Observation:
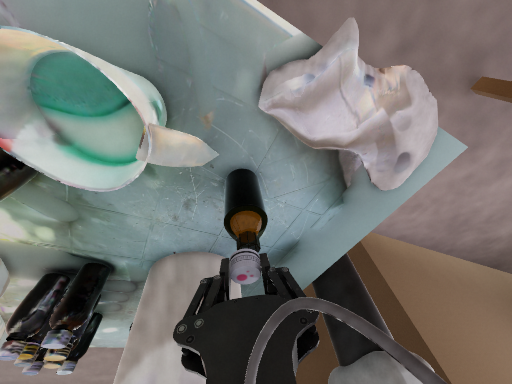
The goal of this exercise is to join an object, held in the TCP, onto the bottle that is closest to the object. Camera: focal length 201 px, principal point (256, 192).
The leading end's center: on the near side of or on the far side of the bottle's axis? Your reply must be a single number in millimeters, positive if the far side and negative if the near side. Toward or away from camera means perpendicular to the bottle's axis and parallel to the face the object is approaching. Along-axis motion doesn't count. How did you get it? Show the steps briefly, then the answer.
Leading end at (244, 258), bottle at (248, 250)
Gap along the axis ≈ 7.0 mm
Pushed straight on, it lands at (244, 252)
Its miss has a component of 2.2 px to the far side
Scale that way ≈ 0.6 px/mm
Offset = 2.2 / 0.6 = 3.7 mm
Answer: 3.7

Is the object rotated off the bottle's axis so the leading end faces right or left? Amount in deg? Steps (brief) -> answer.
Leading end at (244, 258)
10 mm back along its center line: (245, 267)
If it were straight, that would be at (245, 268)
The difference has a component of 0.1 px left
At about 1.07 px/mm, that's 0.1 / 1.07 = 0.1 mm
Its rear end leans asin(0.1 / 10) = 1° that way, so its leading end points right
Answer: Right, 1 degree
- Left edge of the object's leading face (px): (229, 260)
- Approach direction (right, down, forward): [-0.11, -0.62, 0.78]
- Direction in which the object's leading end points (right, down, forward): [-0.11, -0.54, 0.84]
